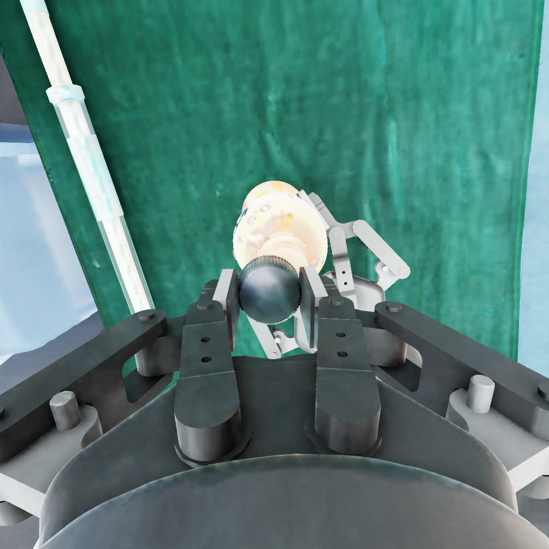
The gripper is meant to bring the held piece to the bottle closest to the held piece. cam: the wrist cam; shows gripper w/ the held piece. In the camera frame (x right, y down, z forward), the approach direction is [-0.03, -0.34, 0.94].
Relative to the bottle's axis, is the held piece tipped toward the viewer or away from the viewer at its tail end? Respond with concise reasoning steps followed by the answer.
If it were straight, the held piece would be seen about 21° from end-on
It's seen about 17° from end-on
Its tail end leans 21 - 17 = 4° toward the viewer, so its leading end points away from the viewer
So: toward

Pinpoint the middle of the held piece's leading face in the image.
[268, 284]

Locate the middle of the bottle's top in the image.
[286, 270]

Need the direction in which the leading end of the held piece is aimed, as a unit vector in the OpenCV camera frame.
[-0.04, -0.27, 0.96]

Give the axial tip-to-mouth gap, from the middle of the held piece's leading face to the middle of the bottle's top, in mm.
18.3 mm

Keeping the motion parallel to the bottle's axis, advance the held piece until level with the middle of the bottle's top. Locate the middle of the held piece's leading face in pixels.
[268, 272]
